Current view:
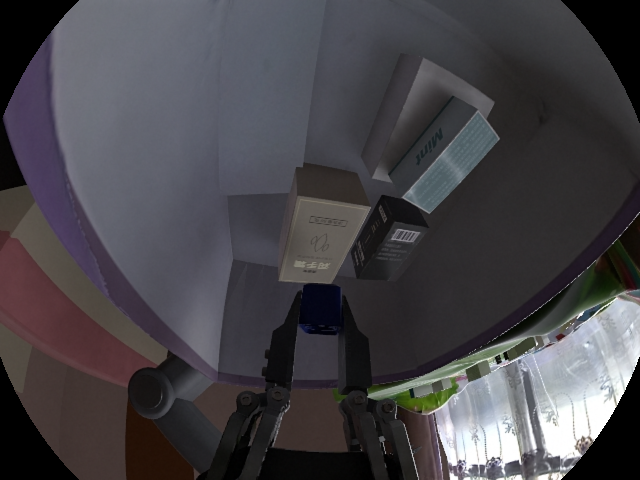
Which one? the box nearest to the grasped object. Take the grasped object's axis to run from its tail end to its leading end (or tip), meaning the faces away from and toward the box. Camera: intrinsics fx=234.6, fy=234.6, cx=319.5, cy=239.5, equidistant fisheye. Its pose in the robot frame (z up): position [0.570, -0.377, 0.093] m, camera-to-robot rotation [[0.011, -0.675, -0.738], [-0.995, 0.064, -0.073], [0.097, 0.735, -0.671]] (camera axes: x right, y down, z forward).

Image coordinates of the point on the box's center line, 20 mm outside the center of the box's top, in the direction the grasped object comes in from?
(320, 271)

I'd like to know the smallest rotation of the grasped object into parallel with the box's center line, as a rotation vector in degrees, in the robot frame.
[10, 13, 0]

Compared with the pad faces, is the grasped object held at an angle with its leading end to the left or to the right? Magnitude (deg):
Right, 0.1°

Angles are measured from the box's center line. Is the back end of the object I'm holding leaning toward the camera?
No.

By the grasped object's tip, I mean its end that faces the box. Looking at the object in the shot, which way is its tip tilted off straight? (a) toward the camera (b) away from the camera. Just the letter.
a

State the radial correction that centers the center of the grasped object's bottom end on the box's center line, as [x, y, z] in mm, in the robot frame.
[0.2, -0.2, 0.0]

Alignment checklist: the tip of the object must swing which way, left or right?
left

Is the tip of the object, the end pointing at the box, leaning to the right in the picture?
Yes

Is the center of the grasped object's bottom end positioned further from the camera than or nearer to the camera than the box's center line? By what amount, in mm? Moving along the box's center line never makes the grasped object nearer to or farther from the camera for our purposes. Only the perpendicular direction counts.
0 mm

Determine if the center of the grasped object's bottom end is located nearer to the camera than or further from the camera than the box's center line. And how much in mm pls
0 mm

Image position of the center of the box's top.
(318, 250)

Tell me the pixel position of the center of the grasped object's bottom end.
(322, 293)

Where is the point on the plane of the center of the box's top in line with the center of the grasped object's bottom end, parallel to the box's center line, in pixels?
(317, 250)

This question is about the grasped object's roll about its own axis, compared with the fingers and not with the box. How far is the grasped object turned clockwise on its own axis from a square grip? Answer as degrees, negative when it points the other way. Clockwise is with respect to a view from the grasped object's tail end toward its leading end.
-7.3

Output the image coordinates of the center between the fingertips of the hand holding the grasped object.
(321, 293)

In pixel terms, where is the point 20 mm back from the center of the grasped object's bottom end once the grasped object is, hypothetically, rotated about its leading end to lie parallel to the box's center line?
(326, 321)

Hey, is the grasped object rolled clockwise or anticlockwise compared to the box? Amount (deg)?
Anticlockwise, 17.2°

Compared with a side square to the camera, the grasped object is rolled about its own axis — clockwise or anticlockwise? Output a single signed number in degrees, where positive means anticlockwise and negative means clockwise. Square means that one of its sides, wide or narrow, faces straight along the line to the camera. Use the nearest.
2.5

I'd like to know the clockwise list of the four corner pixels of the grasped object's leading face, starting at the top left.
(301, 281), (342, 283), (339, 303), (308, 301)

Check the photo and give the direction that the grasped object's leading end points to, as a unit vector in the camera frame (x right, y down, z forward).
[0.07, -0.87, 0.49]
